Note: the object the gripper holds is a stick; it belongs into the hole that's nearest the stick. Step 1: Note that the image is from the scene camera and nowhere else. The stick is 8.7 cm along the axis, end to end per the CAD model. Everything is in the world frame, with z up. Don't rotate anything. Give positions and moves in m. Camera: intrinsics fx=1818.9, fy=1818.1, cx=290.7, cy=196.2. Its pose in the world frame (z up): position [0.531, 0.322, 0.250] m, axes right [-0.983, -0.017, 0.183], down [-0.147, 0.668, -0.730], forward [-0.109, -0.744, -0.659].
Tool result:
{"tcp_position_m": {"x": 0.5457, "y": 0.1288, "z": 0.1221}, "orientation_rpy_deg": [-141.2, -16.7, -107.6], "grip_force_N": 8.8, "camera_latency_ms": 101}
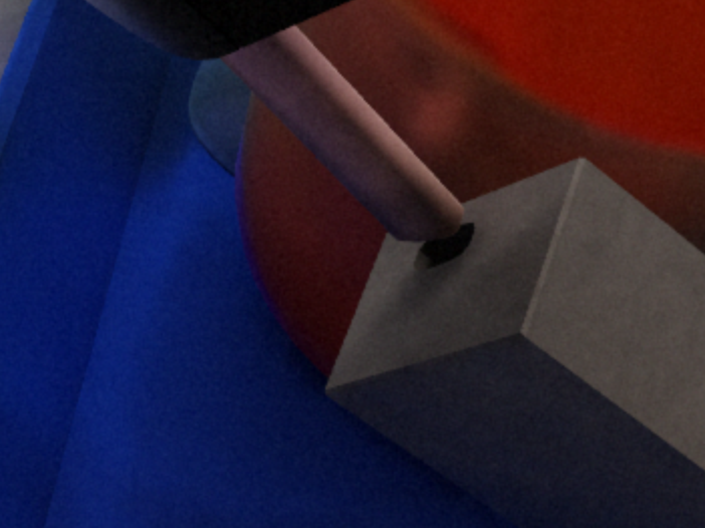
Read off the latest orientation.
[-141.2, -16.7, -107.6]

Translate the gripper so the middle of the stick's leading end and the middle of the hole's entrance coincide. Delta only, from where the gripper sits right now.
{"x": -0.0019, "y": 0.0000, "z": -0.0030}
